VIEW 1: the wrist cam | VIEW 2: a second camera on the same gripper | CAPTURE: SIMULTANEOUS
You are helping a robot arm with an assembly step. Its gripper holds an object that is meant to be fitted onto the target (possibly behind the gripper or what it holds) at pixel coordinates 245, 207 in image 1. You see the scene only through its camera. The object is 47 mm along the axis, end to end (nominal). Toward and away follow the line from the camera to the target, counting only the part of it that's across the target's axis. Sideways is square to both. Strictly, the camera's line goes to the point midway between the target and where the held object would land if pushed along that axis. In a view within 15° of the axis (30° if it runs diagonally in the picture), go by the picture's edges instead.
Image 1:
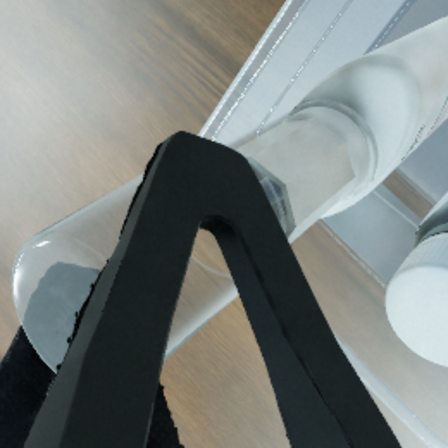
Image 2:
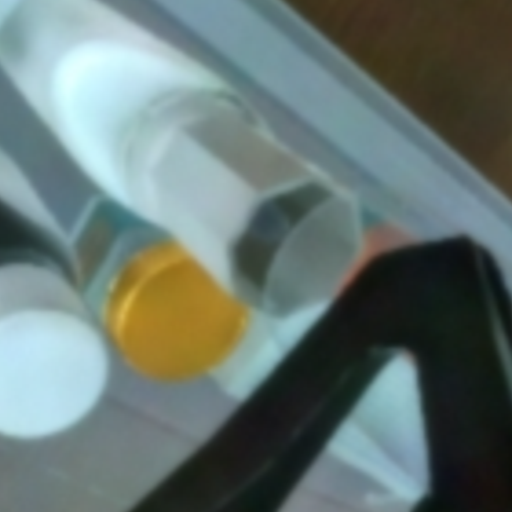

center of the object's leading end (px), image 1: x=219, y=212
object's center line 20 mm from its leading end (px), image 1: x=165, y=251
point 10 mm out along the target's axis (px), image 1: x=222, y=224
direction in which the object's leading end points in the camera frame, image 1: [0.58, -0.29, 0.76]
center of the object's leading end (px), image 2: x=355, y=279
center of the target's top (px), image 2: x=297, y=248
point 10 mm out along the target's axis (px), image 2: x=328, y=273
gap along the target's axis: 12.0 mm
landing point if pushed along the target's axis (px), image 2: x=317, y=249
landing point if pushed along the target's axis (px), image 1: x=247, y=193
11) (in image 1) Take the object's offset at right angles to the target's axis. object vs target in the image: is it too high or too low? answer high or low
high
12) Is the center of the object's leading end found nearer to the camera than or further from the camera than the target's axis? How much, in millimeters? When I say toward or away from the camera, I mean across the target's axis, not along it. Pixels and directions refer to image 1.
3.0 mm nearer
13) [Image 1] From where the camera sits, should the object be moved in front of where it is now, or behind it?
behind
